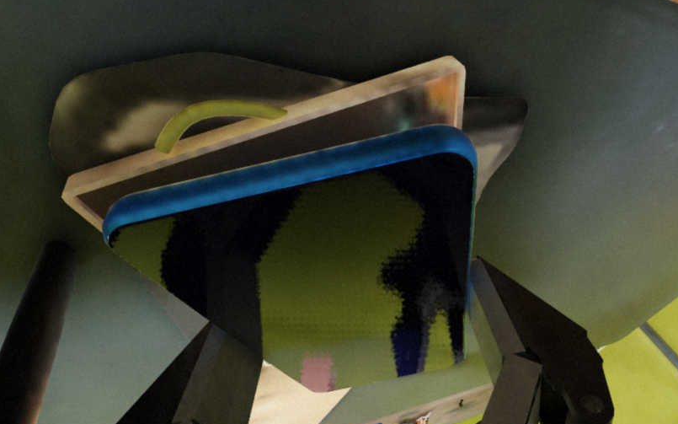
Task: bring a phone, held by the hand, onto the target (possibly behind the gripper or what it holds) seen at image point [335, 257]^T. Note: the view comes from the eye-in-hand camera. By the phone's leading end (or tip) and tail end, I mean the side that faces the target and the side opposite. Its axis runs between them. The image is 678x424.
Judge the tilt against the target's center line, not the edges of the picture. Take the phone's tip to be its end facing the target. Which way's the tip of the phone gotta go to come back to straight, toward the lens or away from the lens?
Away
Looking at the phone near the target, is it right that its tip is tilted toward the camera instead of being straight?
Yes
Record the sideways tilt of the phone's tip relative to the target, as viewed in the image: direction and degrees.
Right, 11.8°
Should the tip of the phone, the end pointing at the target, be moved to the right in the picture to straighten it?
No
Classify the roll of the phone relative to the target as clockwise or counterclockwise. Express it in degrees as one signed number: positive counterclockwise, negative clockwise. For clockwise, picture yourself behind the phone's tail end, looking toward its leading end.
+1.1
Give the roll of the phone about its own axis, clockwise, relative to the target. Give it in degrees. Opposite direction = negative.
-1.1
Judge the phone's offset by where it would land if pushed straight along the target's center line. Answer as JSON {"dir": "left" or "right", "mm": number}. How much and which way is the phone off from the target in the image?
{"dir": "right", "mm": 2}
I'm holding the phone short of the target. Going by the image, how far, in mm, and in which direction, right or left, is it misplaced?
2 mm, right
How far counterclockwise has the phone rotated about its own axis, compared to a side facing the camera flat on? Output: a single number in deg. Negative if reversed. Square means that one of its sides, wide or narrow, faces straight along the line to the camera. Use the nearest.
+10.2
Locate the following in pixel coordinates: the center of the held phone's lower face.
[355, 303]
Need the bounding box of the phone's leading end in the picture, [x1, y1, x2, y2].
[89, 113, 469, 377]
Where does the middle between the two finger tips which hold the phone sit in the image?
[356, 291]
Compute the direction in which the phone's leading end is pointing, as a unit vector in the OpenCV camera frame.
[-0.15, -0.76, 0.64]
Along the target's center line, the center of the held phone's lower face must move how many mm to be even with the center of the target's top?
22 mm
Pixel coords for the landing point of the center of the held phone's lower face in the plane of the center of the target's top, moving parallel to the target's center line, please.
[339, 255]
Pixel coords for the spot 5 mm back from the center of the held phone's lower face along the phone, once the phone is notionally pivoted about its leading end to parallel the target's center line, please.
[359, 315]
